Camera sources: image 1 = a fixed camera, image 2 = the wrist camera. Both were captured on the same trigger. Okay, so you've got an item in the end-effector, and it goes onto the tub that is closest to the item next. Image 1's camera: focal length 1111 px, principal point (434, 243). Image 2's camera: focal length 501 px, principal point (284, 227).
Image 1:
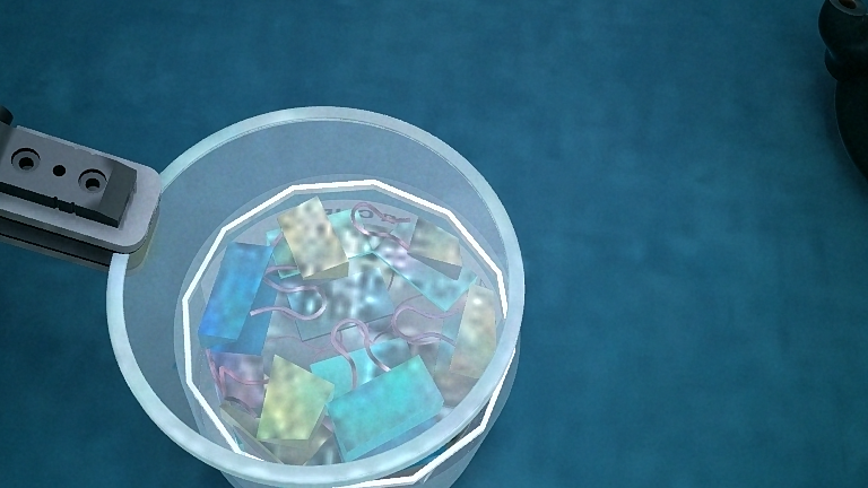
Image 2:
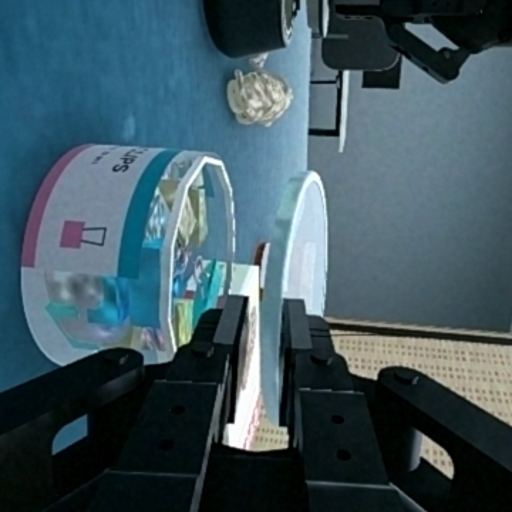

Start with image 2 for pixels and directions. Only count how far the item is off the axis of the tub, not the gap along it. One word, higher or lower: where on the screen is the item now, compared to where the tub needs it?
lower

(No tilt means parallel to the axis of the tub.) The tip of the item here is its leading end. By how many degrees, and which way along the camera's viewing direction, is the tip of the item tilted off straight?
5° away from the camera

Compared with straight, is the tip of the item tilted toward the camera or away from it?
The tip is tilted 5° away from the camera.

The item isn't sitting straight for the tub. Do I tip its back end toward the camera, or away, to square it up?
Away

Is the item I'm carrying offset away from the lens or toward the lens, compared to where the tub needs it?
It's offset toward the lens.

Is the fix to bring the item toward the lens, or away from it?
Away from the lens, 5.2 mm.

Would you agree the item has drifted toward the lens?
Yes
